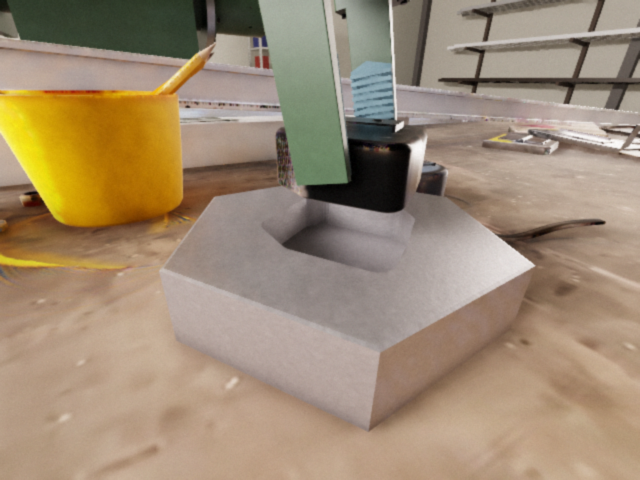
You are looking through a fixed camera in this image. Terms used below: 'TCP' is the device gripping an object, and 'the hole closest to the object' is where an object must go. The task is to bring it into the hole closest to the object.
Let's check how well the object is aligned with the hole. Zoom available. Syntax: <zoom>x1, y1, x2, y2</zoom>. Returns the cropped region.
<zoom>140, 50, 440, 350</zoom>
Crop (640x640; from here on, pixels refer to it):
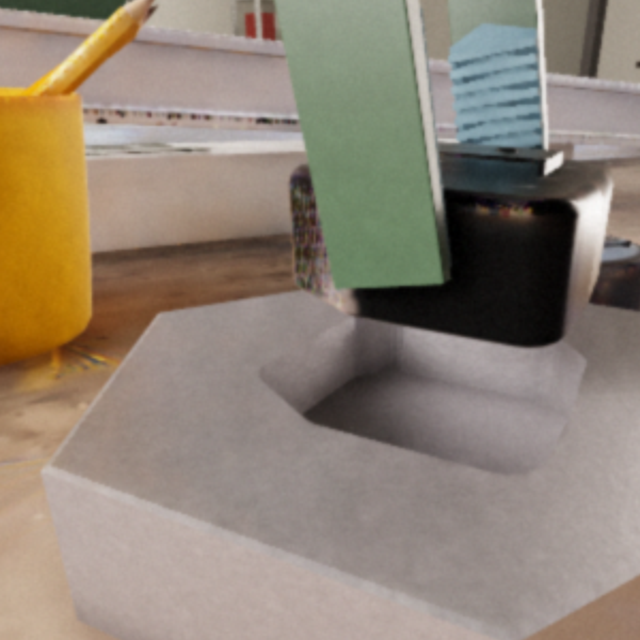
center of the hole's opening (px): [429, 369]
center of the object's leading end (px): [452, 285]
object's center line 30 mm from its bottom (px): [460, 161]
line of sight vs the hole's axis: 67°
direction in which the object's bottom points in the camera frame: [-0.01, 0.89, 0.45]
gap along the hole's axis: 15.3 mm
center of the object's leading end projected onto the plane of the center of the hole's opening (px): [448, 341]
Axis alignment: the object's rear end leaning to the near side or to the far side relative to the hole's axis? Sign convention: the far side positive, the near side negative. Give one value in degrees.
0
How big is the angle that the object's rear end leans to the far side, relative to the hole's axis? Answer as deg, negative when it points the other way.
0
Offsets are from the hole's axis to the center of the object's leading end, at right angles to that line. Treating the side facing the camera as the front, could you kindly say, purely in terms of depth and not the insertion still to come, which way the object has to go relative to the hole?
Toward the front
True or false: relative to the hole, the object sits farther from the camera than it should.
True
